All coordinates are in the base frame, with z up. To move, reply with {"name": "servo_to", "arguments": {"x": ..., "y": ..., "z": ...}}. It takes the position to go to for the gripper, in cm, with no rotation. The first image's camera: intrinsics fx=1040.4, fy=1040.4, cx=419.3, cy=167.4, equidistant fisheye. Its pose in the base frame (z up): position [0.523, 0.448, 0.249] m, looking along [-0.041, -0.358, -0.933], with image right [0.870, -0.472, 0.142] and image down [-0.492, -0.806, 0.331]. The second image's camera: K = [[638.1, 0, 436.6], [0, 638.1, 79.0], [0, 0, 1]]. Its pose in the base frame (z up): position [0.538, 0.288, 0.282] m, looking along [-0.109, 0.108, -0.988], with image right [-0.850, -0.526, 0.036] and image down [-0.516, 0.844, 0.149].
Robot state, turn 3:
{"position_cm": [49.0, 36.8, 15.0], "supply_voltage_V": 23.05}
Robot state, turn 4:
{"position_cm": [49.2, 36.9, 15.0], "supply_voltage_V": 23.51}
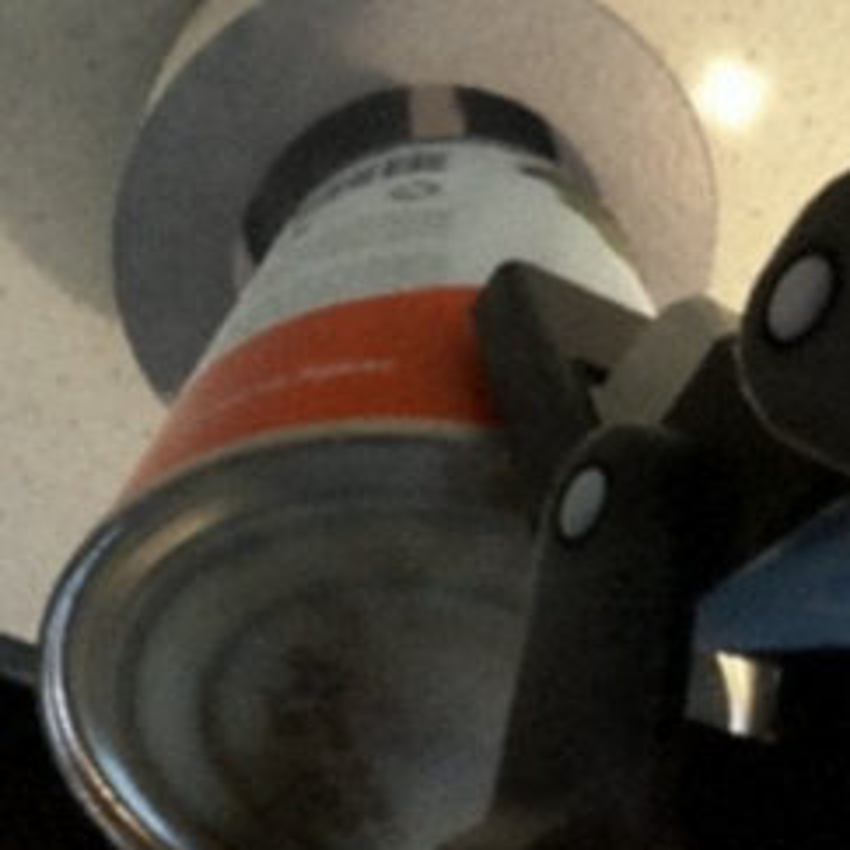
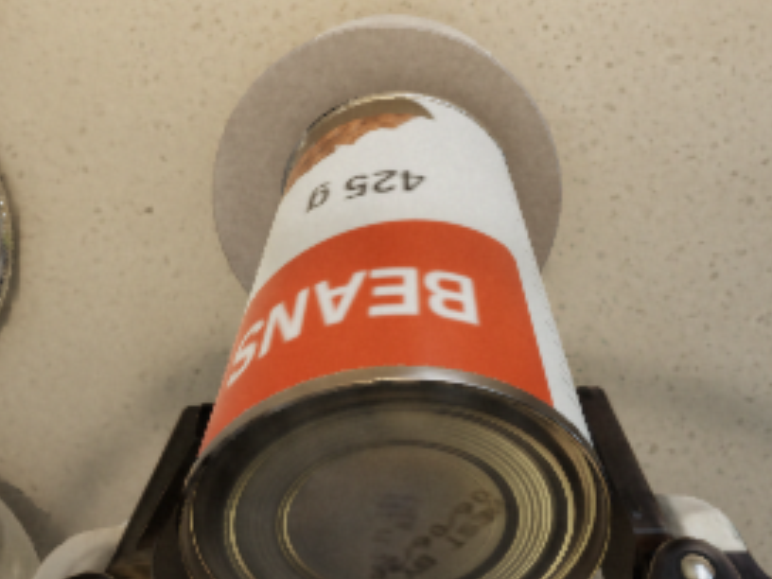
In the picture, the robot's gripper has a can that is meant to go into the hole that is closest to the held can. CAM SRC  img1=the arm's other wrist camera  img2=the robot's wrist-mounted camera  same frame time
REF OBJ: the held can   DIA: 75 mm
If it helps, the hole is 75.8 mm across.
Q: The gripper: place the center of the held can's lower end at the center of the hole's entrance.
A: {"name": "servo_to", "arguments": {"x": 49.3, "y": 37.6, "z": 13.8}}

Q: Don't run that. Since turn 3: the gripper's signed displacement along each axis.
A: [0.2, 0.1, 0.0]

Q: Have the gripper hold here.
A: {"name": "servo_to", "arguments": {"x": 49.2, "y": 36.9, "z": 15.0}}
